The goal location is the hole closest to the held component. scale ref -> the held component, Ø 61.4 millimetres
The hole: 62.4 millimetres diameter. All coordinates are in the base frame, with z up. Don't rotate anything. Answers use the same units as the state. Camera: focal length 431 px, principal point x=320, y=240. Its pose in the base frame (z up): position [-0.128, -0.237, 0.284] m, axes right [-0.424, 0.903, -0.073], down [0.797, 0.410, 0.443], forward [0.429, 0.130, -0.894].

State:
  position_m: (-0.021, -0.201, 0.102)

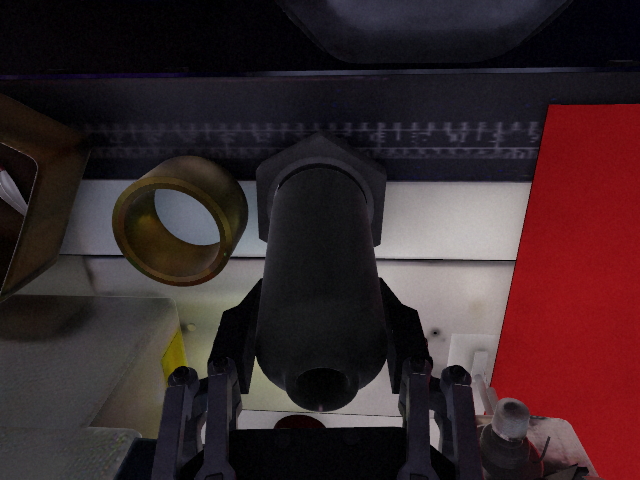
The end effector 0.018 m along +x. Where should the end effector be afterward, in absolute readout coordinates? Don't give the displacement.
(-0.003, -0.201, 0.102)
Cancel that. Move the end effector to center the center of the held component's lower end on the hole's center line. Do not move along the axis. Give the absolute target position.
(-0.021, -0.201, 0.102)
